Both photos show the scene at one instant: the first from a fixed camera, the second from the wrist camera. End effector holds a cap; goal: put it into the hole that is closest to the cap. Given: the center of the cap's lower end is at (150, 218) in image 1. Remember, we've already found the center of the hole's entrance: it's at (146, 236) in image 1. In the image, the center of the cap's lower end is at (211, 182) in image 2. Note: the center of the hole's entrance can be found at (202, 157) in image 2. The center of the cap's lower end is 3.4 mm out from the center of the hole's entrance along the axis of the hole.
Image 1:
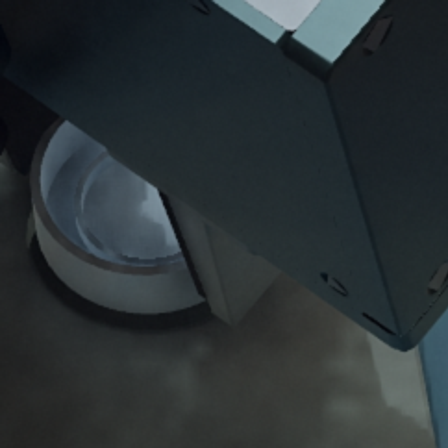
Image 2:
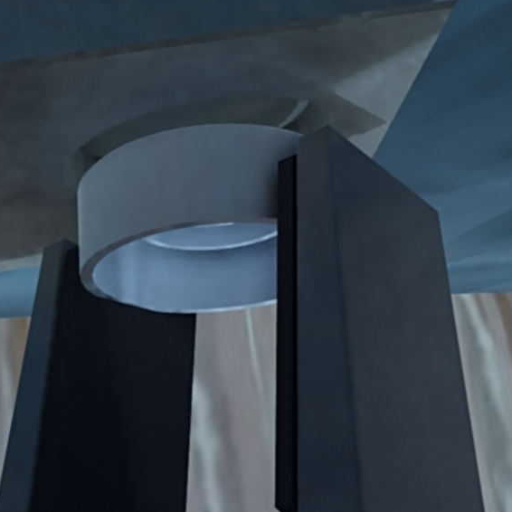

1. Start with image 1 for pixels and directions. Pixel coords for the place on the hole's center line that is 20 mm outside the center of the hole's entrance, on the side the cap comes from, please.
(149, 151)
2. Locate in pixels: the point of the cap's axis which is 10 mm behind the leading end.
(147, 182)
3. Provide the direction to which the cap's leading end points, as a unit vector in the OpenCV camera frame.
[-0.04, 0.50, 0.86]
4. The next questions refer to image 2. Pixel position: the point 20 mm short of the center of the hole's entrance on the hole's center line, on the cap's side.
(232, 306)
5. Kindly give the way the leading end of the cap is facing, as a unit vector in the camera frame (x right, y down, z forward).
[-0.09, -0.92, 0.38]
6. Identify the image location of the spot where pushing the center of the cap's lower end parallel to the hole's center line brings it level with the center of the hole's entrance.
(207, 158)
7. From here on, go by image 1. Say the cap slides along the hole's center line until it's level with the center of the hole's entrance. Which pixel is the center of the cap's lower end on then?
(150, 232)
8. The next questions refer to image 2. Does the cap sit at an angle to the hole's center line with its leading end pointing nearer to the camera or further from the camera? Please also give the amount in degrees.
Further, 5°
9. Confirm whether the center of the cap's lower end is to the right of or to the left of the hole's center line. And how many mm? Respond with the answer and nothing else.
Right, 1 mm
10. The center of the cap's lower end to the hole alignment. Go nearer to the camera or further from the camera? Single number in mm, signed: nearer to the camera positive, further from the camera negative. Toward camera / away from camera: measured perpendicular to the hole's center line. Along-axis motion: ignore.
1
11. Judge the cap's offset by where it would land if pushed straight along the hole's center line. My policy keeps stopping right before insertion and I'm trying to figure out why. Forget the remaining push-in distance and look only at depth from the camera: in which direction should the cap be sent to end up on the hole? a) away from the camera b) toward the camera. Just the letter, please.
b
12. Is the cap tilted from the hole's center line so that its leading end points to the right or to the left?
Right
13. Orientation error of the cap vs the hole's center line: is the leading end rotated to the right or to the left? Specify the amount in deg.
Right, 6°
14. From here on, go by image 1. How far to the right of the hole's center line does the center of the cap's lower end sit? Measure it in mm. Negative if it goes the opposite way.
0
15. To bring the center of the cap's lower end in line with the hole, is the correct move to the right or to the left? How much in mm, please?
0 mm
